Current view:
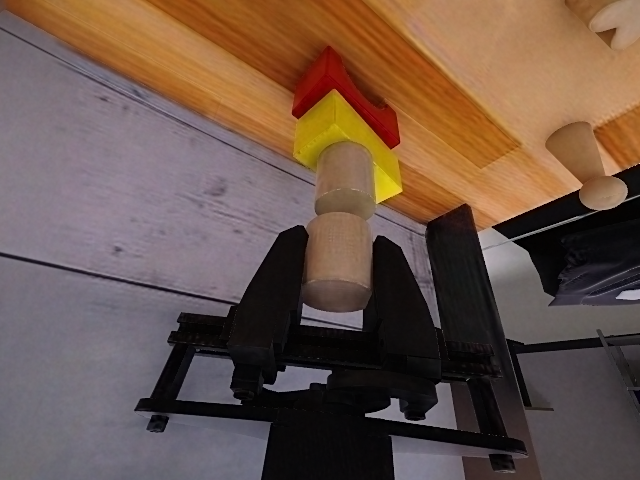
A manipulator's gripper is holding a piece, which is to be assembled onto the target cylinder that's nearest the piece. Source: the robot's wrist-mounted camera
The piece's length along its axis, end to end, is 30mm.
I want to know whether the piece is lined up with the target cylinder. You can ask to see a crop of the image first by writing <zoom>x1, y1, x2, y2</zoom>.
<zoom>230, 170, 410, 350</zoom>
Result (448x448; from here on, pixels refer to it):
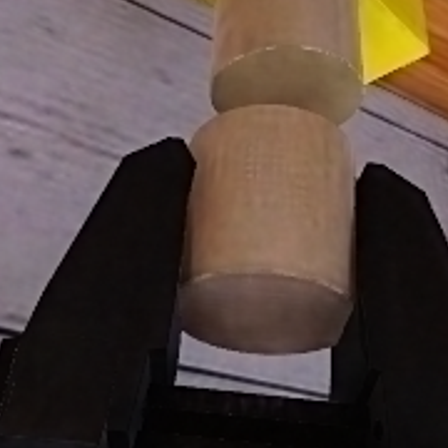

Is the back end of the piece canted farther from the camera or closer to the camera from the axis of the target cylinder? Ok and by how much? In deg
Closer, 6°

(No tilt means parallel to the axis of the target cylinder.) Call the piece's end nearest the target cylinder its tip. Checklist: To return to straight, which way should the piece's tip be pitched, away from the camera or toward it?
The tip should be pitched 6° toward the camera.

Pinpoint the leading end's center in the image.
(270, 158)

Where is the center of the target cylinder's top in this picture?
(286, 98)

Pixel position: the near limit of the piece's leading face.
(270, 101)

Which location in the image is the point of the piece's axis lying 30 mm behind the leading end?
(262, 318)

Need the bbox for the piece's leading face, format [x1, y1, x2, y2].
[188, 101, 355, 205]

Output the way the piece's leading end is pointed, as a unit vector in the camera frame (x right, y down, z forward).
[0.08, -0.80, 0.59]

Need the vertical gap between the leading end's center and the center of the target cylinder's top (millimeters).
13.1 mm

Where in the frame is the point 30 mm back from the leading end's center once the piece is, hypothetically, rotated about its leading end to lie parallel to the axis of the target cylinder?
(268, 327)

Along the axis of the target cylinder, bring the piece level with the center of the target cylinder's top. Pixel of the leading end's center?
(271, 98)
